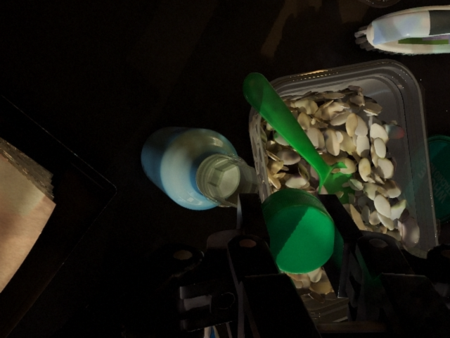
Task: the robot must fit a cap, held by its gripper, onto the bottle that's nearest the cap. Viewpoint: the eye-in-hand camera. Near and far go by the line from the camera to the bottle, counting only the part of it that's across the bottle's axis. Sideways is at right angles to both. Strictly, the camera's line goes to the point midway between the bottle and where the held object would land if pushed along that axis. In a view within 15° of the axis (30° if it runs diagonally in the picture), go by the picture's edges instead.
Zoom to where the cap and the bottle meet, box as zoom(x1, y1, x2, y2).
zoom(190, 80, 360, 250)
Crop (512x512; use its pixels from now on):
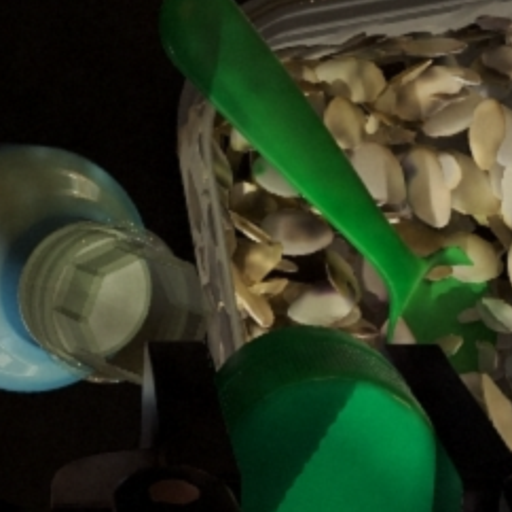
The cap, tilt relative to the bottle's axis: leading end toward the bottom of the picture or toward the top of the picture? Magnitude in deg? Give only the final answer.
up, 14°
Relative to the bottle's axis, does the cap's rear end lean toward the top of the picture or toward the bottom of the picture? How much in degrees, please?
down, 14°
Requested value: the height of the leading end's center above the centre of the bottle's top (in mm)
38.3 mm
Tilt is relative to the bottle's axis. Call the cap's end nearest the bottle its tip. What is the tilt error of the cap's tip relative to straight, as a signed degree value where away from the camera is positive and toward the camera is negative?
+11°
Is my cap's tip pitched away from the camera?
Yes.
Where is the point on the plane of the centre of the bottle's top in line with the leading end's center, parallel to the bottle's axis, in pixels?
(188, 368)
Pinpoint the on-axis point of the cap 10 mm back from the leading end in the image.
(316, 454)
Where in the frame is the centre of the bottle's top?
(146, 317)
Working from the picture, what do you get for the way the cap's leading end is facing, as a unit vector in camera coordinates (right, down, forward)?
[-0.04, -0.24, 0.97]
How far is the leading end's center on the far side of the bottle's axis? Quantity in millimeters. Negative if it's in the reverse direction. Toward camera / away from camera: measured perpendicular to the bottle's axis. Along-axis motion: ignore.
9.3
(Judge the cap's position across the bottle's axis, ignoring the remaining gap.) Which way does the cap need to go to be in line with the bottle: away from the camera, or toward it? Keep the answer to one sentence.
It needs to go toward the camera.
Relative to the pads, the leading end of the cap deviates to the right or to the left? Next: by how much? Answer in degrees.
0°
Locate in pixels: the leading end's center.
(301, 423)
